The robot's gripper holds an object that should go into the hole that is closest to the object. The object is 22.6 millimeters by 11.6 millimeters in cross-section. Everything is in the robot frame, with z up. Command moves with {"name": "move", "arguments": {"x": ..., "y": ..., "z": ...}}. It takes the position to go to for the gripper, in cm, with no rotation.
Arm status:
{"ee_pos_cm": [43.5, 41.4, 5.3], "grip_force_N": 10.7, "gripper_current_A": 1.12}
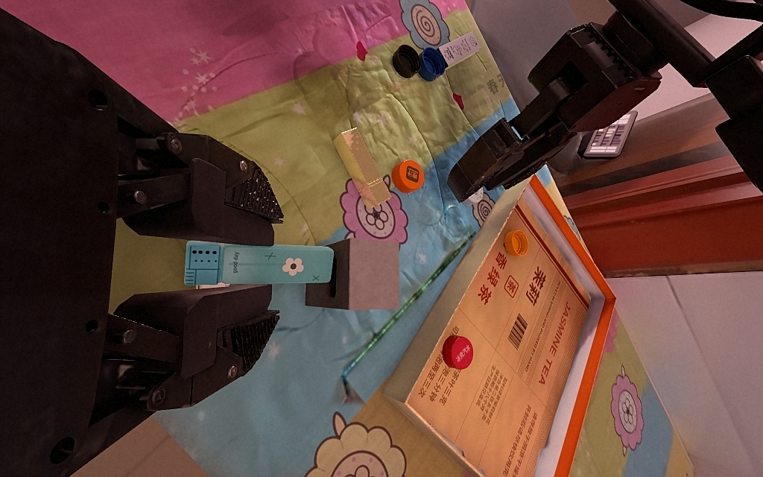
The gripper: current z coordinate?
5.3

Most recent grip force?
10.7 N
